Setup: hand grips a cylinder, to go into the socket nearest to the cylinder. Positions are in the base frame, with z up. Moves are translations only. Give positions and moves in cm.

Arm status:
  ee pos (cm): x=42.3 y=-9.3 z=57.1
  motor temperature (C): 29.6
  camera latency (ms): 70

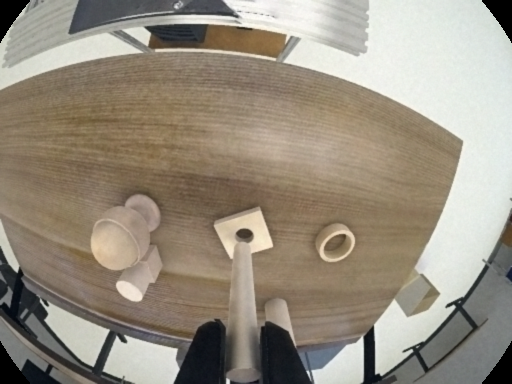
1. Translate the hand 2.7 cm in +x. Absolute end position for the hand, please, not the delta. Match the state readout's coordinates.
x=45.0 y=-9.3 z=57.1
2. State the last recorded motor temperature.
29.6 C
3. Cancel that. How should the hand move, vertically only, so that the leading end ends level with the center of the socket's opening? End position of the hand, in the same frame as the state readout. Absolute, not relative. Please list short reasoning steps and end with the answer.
Now at x=42.3 y=-9.3 z=57.1
Move by x=0.0 y=0.0 z=-1.7
x: 42.3 + 0.0 = 42.3
y: -9.3 + 0.0 = -9.3
z: 57.1 - 1.7 = 55.4
So: x=42.3 y=-9.3 z=55.4
